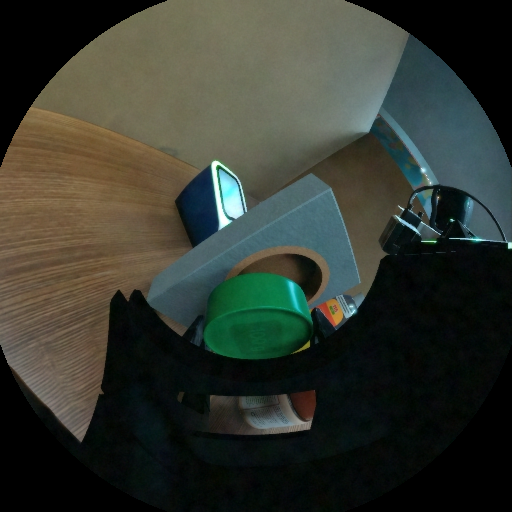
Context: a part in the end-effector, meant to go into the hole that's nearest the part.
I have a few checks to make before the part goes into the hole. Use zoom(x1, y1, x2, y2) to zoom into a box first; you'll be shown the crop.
zoom(140, 190, 410, 460)
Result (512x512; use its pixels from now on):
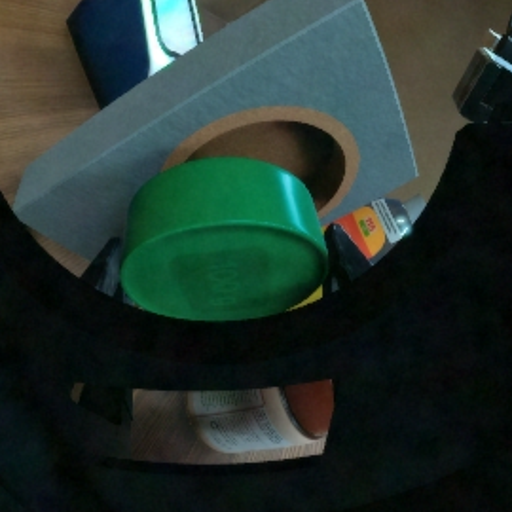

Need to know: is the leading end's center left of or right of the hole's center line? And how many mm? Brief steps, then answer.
Leading end at (221, 228), hole at (262, 189)
Gap along the axis ≈ 14.6 mm
Pushed straight in, it lands at (216, 196)
Its miss has a component of 46.1 px left
Scale that way ≈ 2.63 px/mm
Offset = 46.1 / 2.63 = 17.5 mm
Answer: left, 17.5 mm

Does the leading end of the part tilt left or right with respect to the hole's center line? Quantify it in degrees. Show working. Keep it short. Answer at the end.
Leading end at (221, 228)
20 mm back along its center line: (224, 276)
If it were straight, that would be at (228, 278)
The difference has a component of 3.0 px left
At about 3.13 px/mm, that's 3.0 / 3.13 = 1.0 mm
Its back end leans asin(1.0 / 20) = 3° that way, so its leading end points right
Answer: right, 3 deg

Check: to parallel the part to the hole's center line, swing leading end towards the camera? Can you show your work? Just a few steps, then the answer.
Leading end at (221, 228)
20 mm back along its center line: (224, 276)
If it were straight, that would be at (228, 278)
The difference has a component of 2.3 px towards the camera
At about 1.32 px/mm, that's 2.3 / 1.32 = 1.7 mm
Its back end leans asin(1.7 / 20) = 5° that way, so its leading end points away from the camera
Answer: yes
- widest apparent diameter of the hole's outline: 177 px
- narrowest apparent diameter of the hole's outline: 111 px
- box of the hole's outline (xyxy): [172, 120, 345, 237]
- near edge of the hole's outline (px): (253, 123)
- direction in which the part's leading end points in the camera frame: [-0.06, -0.58, 0.81]
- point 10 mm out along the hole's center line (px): (267, 210)
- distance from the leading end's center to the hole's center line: 17.6 mm
